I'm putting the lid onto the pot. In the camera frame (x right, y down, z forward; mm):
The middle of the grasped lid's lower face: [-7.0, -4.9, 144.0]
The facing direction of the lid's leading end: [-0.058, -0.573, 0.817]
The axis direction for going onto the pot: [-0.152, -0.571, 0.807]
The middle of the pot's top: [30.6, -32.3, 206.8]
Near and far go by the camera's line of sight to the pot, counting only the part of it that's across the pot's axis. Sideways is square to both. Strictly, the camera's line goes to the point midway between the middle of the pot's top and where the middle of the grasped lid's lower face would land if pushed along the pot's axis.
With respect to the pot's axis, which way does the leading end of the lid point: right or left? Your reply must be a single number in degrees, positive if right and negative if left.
5

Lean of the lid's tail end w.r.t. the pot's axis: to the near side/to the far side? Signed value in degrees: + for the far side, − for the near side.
-2

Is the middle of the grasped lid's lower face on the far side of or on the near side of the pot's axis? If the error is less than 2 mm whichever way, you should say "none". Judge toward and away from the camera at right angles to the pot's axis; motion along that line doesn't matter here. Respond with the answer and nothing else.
near side

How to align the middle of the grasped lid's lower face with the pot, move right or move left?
right
